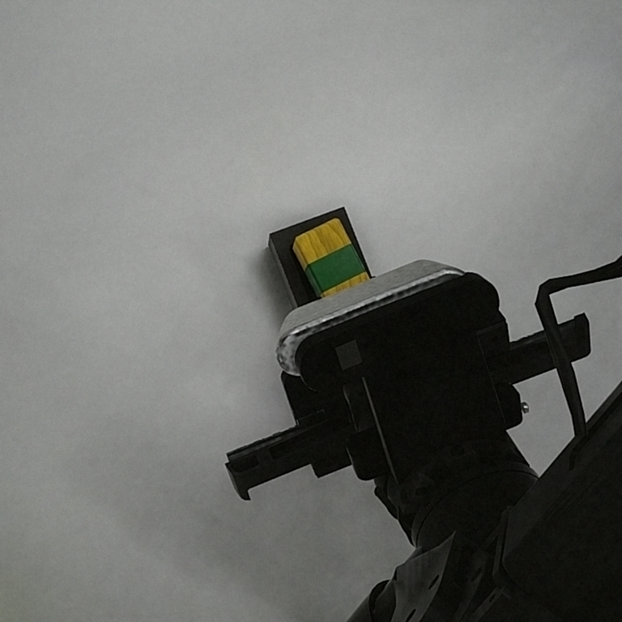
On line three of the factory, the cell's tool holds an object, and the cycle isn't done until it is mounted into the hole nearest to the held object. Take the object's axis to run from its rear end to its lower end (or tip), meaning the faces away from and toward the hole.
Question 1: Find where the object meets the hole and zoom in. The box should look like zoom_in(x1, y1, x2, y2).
zoom_in(250, 180, 440, 370)
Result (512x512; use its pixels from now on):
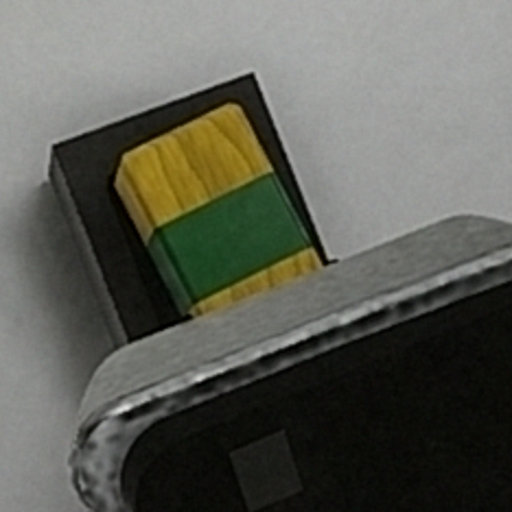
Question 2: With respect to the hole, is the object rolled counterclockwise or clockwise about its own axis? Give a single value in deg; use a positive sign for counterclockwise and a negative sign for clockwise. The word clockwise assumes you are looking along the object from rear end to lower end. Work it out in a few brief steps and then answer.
Across its lower end, its midline runs from (168, 150) to (277, 362)
Matched to the hole, that would run from (179, 145) to (266, 367)
So it's rolled about 6° counterclockwise
Answer: +6
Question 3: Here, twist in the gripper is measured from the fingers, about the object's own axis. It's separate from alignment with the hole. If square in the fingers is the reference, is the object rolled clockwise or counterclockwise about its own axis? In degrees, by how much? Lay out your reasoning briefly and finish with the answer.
Across its lower end, its midline runs from (168, 150) to (277, 362)
Square in the fingers, that would run from (179, 145) to (265, 367)
So it's rolled about 6° counterclockwise
Answer: counterclockwise, 6°
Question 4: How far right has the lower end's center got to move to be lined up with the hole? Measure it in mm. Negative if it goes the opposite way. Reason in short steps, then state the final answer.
Lower end at (222, 256), hole at (208, 266)
Gap along the axis ≈ 1.2 mm
Pushed straight in, it lands at (222, 257)
Its miss has a component of 13.9 px right
Scale that way ≈ 5.2 px/mm
Offset = 13.9 / 5.2 = 2.7 mm
Answer: -2.7
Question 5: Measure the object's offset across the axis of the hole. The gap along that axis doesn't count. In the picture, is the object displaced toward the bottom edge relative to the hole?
No
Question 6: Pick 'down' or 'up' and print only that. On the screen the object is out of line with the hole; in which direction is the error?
up
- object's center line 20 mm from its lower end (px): (232, 238)
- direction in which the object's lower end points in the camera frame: [-0.08, 0.13, 0.99]
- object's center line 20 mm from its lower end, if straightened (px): (231, 238)
